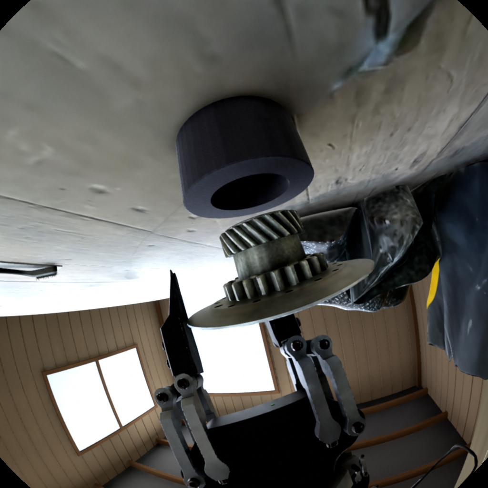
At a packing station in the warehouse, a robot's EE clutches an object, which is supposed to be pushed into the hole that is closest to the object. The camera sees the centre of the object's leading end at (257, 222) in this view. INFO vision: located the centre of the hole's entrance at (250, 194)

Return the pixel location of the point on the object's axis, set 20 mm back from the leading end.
(268, 255)

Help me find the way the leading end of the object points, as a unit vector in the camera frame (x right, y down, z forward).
[-0.31, -0.95, 0.10]

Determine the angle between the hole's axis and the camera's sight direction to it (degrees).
67.4

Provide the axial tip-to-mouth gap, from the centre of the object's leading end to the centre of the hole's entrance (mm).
18.2

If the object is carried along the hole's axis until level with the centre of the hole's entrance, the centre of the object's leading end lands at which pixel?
(250, 194)

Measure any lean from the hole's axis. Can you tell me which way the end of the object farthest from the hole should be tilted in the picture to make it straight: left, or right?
Left

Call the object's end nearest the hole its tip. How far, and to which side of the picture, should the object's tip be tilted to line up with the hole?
4.0° to the right

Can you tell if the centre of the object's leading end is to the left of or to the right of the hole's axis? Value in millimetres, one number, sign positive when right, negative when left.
-0.1

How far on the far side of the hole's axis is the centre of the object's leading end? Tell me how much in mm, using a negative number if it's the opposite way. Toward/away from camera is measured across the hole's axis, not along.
0.2

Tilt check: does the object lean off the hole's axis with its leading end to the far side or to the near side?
Near side

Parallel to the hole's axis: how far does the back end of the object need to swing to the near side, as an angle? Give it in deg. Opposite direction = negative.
5.5

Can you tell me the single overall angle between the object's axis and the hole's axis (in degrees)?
6.8
